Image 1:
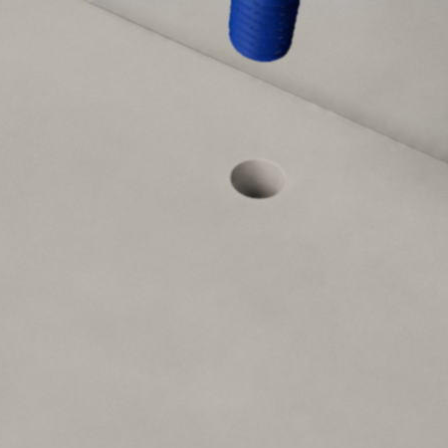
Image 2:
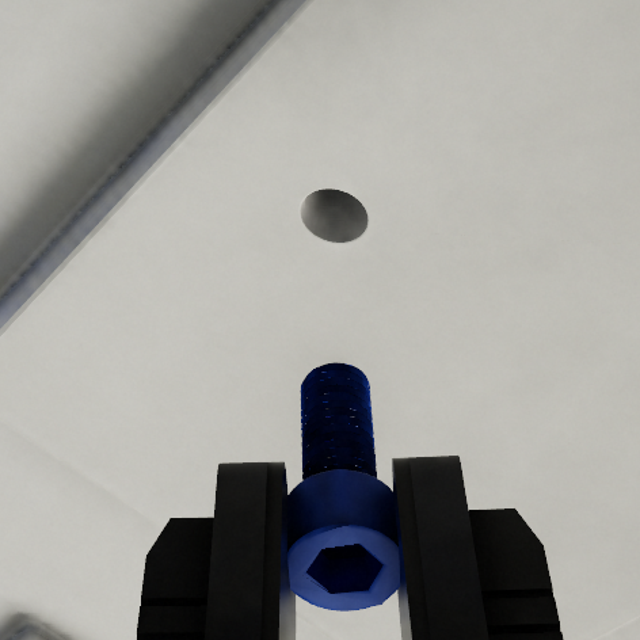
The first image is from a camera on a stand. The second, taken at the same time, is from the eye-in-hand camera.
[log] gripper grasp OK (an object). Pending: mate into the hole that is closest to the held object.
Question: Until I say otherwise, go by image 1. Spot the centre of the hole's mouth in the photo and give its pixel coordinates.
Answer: (258, 178)
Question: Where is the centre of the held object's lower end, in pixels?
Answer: (260, 36)
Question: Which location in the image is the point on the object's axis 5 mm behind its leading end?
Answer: (264, 6)
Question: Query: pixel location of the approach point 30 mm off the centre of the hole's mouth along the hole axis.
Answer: (254, 13)
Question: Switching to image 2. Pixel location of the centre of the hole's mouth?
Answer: (333, 216)
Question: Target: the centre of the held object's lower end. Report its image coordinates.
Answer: (335, 387)
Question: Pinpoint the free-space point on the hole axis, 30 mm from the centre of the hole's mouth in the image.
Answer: (286, 375)
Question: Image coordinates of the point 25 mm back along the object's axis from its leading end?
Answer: (343, 547)
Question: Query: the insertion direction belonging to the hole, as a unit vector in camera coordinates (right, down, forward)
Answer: [0.26, -0.58, 0.78]
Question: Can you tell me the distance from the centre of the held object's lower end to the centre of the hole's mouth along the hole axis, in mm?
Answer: 30.7 mm
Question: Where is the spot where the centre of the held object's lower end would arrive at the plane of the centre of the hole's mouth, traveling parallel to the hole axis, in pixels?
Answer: (377, 222)
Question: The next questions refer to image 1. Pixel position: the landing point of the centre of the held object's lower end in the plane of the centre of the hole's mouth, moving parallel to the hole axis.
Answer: (262, 204)
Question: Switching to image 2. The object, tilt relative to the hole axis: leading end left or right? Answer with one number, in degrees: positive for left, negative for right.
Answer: 11
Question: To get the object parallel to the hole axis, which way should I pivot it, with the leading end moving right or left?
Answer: Right
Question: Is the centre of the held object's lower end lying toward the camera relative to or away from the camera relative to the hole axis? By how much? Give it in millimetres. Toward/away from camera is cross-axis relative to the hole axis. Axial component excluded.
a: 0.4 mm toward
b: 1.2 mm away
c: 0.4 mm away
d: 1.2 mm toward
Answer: d
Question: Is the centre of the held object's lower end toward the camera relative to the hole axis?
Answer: Yes
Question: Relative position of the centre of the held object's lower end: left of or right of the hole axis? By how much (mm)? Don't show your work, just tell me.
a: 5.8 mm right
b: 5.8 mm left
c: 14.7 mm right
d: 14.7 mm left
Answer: a
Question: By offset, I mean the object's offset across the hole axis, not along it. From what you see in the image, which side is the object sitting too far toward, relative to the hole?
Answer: The right
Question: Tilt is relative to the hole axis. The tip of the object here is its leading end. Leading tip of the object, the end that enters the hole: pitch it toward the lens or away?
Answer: Toward the lens
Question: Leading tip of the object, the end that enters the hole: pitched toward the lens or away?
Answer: Away
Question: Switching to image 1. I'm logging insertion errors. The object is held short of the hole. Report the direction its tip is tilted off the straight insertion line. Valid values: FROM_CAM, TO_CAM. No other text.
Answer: FROM_CAM
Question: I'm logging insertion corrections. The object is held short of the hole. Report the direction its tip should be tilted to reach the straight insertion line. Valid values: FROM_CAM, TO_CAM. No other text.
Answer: TO_CAM
